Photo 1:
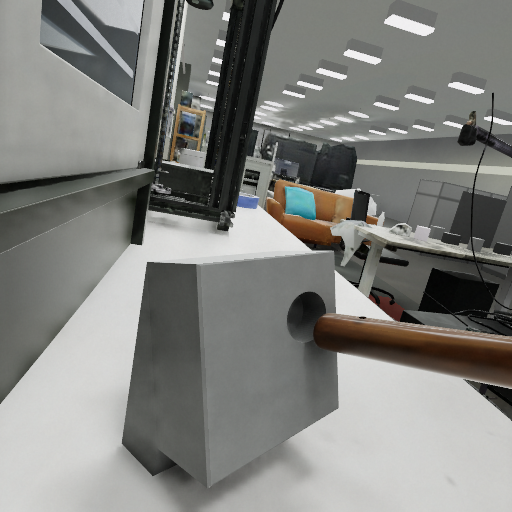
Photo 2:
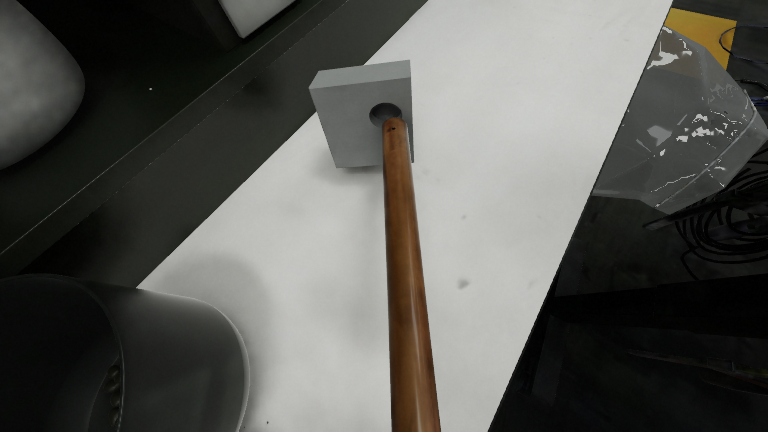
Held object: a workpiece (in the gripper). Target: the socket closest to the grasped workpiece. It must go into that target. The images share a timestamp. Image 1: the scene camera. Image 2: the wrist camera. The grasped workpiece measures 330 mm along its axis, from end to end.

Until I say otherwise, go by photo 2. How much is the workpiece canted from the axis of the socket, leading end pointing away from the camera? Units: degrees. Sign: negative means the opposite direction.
0.4

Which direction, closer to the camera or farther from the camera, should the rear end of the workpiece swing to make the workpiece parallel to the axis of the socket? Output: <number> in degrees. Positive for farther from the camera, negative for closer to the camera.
0.4

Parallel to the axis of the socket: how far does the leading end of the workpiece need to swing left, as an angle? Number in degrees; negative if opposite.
-3.2

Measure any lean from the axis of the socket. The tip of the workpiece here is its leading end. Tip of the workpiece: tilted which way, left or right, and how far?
3.2° to the left

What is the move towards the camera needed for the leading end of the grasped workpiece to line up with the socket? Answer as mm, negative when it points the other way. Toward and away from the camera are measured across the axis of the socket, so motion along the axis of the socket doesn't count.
4
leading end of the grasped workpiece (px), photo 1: (322, 330)
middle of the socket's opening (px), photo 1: (307, 316)
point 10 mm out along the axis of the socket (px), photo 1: (331, 320)
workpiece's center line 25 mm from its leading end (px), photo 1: (392, 342)
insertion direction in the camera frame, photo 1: [-0.69, -0.01, 0.73]
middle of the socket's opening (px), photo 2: (385, 116)
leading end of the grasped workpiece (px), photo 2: (394, 125)
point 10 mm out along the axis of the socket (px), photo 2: (384, 124)
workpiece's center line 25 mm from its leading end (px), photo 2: (395, 147)
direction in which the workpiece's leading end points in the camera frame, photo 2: [-0.01, -0.76, 0.65]
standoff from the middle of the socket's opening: 2 mm
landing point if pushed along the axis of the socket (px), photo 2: (394, 123)
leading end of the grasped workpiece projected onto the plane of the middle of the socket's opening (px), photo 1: (317, 329)

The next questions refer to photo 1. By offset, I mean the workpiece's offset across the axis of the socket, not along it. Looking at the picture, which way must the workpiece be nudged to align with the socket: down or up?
Up

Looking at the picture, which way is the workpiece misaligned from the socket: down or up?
Down
